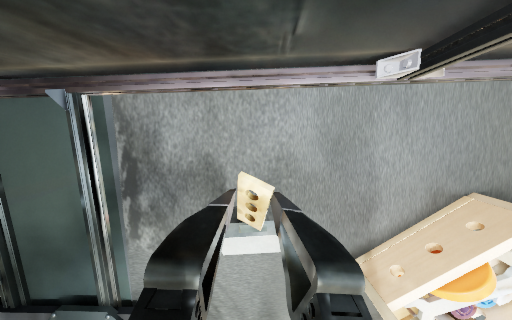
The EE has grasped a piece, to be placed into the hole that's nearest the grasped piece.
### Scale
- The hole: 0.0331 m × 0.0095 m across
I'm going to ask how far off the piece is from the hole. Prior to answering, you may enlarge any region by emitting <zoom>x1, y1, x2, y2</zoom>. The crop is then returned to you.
<zoom>190, 150, 300, 260</zoom>
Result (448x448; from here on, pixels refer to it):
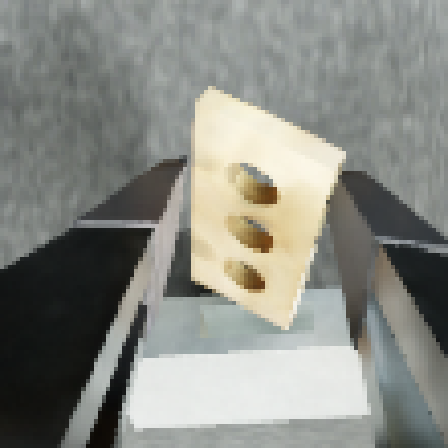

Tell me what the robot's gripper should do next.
Swing the piece's rear end 10° to the left and 6° further from the camera, pivoting on its leading end. Roll it 28° anticlockwise, as seen from its rear end. Shift the piece 2.1 mm to the right and 5.0 mm further from the camera. Then push it straight in.

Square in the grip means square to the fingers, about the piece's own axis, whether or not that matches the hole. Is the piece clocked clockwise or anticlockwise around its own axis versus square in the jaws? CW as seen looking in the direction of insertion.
Clockwise

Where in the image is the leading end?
(242, 295)

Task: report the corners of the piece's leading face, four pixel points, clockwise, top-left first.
(201, 261), (295, 312), (286, 330), (191, 277)

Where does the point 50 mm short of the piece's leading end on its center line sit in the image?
(260, 188)

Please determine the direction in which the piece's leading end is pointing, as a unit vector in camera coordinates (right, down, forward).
[-0.10, 0.71, 0.70]

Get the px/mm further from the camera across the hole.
3.3

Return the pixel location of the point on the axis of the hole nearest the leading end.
(246, 276)

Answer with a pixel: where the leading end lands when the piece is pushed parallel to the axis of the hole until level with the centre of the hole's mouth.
(252, 337)

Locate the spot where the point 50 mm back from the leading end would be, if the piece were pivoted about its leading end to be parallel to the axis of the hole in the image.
(216, 177)
